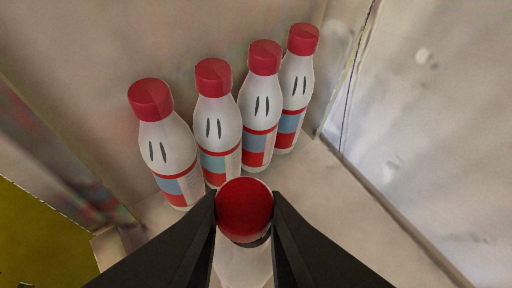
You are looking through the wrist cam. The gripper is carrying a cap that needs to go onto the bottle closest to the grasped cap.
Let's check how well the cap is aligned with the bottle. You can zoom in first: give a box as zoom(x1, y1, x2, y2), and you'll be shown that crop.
zoom(180, 168, 300, 288)
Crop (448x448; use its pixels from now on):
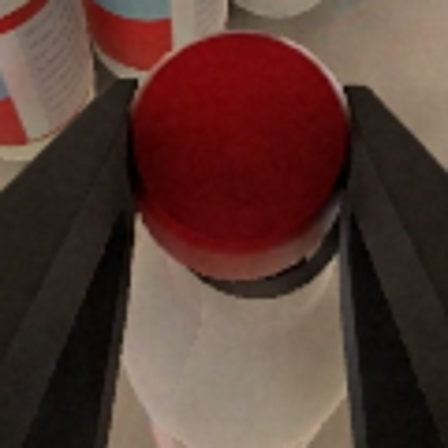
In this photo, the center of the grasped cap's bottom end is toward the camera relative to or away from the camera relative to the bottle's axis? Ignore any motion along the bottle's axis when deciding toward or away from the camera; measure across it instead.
away
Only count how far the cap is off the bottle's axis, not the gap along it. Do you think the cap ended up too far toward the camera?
No
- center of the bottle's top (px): (257, 204)
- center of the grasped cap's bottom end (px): (238, 168)
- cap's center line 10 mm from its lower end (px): (239, 143)
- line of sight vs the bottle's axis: 18°
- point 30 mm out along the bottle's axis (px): (270, 100)
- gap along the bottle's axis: 1.6 mm
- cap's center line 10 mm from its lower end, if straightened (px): (241, 136)
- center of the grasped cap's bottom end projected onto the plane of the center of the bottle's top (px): (238, 172)
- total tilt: 5°
